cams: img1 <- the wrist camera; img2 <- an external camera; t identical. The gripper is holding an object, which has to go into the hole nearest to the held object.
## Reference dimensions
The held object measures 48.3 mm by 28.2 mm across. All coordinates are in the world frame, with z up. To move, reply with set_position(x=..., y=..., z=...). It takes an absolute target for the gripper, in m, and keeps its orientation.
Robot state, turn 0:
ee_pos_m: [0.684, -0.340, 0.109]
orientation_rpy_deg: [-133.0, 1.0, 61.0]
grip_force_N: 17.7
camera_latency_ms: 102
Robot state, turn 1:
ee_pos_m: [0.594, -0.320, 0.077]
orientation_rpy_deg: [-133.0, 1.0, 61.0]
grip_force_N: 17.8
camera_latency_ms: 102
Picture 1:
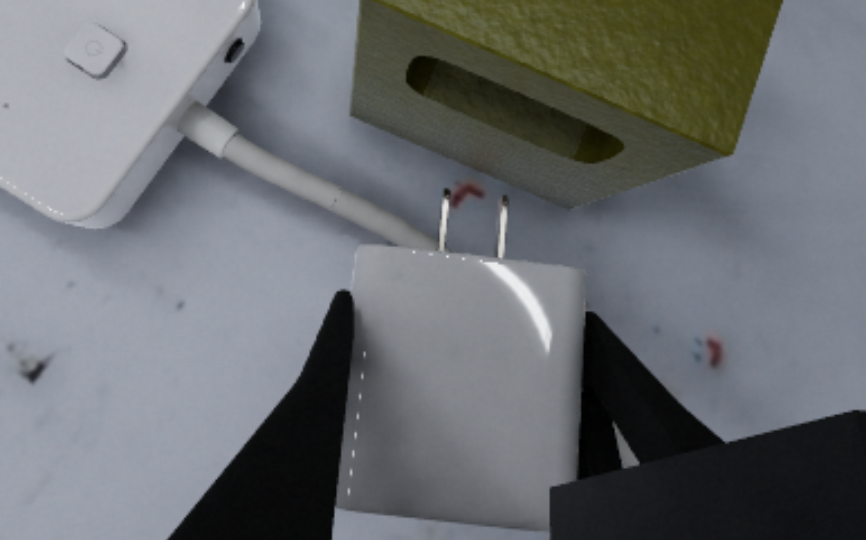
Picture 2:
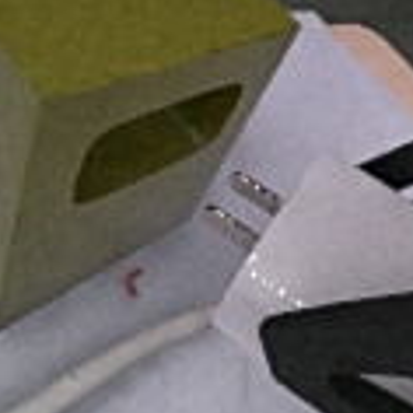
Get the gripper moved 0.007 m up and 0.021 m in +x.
set_position(x=0.615, y=-0.320, z=0.084)
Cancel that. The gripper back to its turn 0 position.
set_position(x=0.684, y=-0.340, z=0.109)
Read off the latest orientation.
[-133.0, 1.0, 61.0]
